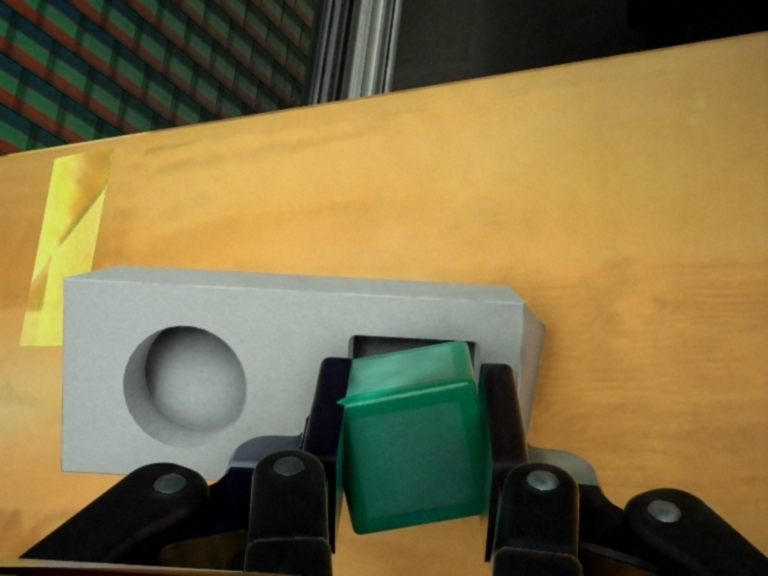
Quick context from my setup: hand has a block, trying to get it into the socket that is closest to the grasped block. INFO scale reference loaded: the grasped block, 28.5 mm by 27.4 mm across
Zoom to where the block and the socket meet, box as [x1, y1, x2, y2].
[280, 276, 580, 576]
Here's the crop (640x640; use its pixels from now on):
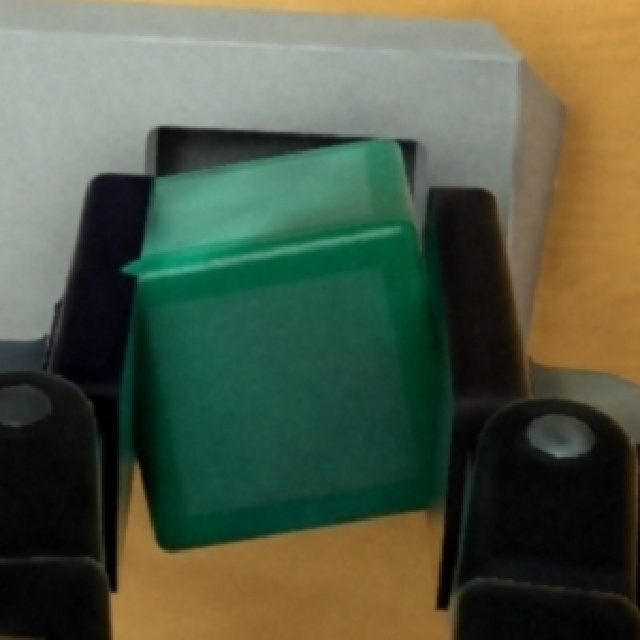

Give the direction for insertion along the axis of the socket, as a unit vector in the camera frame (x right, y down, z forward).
[0.04, -0.10, 0.99]

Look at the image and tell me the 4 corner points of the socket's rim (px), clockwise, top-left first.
[147, 124], [427, 140], [411, 404], [134, 387]

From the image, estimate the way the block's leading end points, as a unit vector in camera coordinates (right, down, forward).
[0.03, -0.21, 0.98]

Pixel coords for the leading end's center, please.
[284, 282]

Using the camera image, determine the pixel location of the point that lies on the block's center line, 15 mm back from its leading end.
[284, 335]

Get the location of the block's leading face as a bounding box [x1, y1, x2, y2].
[122, 131, 443, 427]

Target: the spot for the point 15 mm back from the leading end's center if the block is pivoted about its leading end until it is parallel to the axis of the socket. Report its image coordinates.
[283, 319]

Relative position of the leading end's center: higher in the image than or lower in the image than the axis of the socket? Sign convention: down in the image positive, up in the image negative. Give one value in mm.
0

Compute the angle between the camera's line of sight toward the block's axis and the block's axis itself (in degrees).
19

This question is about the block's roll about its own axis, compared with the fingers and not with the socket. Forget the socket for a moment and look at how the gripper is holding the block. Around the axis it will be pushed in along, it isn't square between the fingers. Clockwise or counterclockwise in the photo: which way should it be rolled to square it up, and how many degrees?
clockwise, 14 degrees

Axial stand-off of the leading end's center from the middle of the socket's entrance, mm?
Can't tell exactly from nearly end-on: roughly 0 to 21 mm. A look from the side would settle it.

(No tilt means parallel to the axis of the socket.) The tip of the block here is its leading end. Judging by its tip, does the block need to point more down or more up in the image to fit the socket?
down

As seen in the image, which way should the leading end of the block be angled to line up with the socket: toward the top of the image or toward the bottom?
bottom

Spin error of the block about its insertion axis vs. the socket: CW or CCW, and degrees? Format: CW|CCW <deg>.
CCW 14

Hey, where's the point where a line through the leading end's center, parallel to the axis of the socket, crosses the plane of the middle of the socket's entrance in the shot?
[285, 264]

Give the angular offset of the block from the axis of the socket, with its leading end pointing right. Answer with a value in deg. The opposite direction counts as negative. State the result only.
0
